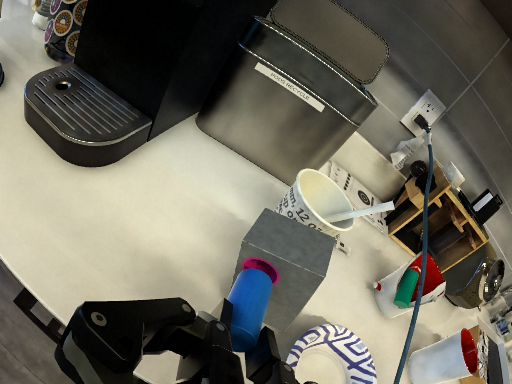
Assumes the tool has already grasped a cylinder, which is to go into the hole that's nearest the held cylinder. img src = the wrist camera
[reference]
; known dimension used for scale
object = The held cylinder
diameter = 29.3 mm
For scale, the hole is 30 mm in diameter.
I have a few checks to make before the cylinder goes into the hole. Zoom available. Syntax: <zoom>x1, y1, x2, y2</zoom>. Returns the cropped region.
<zoom>180, 240, 320, 380</zoom>
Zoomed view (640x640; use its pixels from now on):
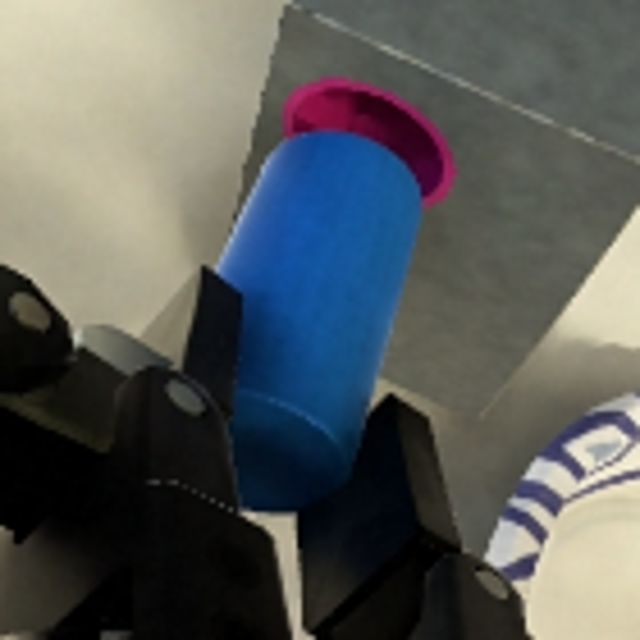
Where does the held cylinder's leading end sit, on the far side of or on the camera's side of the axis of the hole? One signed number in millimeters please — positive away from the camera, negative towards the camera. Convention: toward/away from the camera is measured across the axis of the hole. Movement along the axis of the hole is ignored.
0.4
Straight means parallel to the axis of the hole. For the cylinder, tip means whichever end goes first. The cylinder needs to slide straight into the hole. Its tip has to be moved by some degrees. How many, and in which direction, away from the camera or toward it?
14 degrees, toward the camera.
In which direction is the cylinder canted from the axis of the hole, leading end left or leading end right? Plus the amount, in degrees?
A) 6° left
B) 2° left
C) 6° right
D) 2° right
A
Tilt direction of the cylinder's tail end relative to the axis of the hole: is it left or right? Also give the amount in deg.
right, 6°
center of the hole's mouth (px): (366, 148)
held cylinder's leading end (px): (341, 193)
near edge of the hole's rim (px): (391, 102)
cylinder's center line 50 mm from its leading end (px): (265, 401)
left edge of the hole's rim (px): (295, 109)
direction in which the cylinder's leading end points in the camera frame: [0.21, -0.32, 0.92]
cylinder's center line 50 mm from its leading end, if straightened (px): (209, 418)
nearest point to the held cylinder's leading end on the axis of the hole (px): (341, 192)
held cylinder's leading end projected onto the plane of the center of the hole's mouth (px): (366, 149)
